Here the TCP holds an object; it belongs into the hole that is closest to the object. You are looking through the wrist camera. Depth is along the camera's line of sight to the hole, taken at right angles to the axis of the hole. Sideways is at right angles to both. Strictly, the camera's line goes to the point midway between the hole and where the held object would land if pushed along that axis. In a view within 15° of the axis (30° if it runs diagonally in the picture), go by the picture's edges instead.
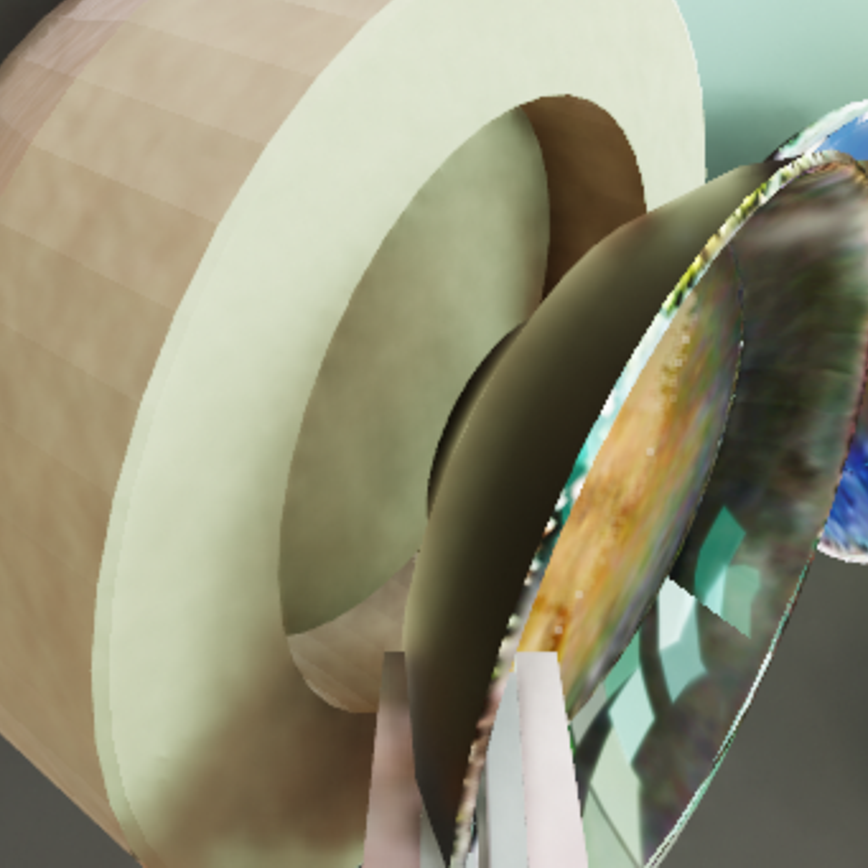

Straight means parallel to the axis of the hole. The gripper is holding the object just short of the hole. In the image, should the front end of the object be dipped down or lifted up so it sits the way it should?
down

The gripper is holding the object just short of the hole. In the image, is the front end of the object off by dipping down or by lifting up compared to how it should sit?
up

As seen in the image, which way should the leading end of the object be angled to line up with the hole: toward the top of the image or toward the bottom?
bottom

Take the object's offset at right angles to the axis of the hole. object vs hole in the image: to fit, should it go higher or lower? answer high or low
high

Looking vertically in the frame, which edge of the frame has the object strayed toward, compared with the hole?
The bottom edge
